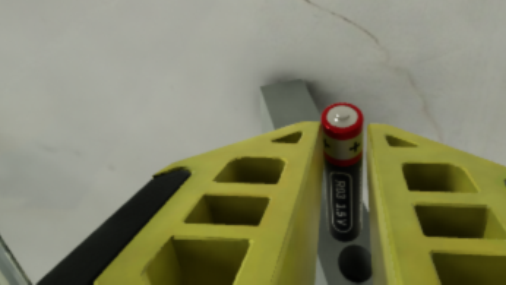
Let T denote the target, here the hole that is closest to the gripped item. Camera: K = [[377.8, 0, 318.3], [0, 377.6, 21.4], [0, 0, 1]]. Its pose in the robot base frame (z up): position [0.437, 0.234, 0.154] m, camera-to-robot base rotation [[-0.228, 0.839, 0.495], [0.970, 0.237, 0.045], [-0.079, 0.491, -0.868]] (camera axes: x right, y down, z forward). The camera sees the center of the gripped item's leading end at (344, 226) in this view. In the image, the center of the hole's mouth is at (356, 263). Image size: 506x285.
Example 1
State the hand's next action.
Swing the gripped item's back end 5 deg right, pivoting on its leading end. Move the gripped item 5 mm right and 1 mm toward the camera. Then slide it straight in.
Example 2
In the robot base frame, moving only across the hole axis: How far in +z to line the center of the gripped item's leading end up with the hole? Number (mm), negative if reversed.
2
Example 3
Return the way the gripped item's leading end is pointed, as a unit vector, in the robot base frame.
[0.96, 0.27, -0.01]
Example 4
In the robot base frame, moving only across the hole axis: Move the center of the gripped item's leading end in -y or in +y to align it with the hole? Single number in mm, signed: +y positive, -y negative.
5
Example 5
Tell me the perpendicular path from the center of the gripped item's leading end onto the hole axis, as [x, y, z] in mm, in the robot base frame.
[-0.9, 4.7, 1.8]
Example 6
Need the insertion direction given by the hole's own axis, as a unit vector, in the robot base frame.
[0.98, 0.19, 0.00]
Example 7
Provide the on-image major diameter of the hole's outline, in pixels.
40 px
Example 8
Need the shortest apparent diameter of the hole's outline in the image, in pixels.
35 px
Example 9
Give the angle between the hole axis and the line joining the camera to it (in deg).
29 deg
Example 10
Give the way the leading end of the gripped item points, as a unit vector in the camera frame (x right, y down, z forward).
[0.05, 0.87, 0.50]
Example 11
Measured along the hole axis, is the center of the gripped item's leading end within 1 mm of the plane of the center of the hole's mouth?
No
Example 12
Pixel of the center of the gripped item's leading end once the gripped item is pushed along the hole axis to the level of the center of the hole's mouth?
(340, 255)
